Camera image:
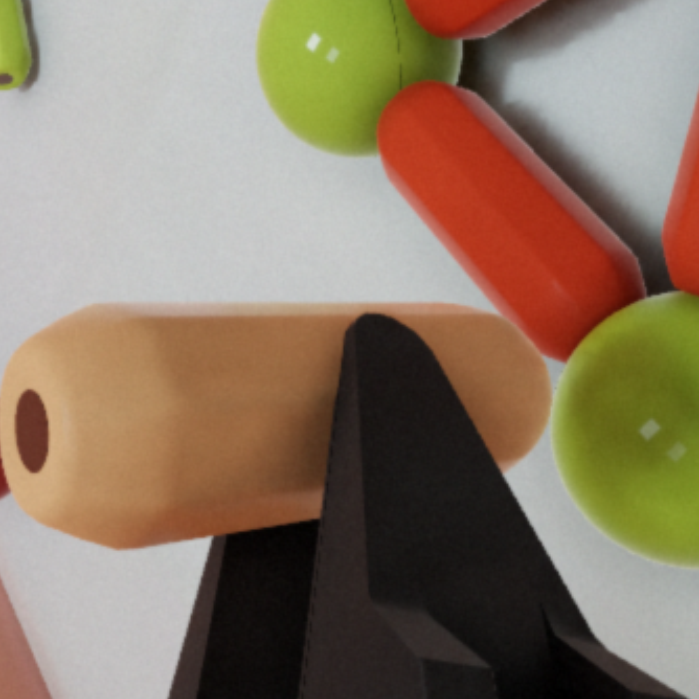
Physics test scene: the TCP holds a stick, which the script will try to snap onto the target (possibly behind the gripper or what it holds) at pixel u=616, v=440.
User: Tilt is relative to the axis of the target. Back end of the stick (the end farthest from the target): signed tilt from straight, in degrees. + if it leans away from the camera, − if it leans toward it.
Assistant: 3.1°

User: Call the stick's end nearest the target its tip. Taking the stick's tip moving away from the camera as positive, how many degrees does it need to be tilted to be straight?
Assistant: 3.1°

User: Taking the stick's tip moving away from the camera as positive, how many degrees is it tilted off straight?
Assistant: -3.1°

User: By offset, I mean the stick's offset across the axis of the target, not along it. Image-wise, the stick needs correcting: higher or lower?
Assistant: Lower
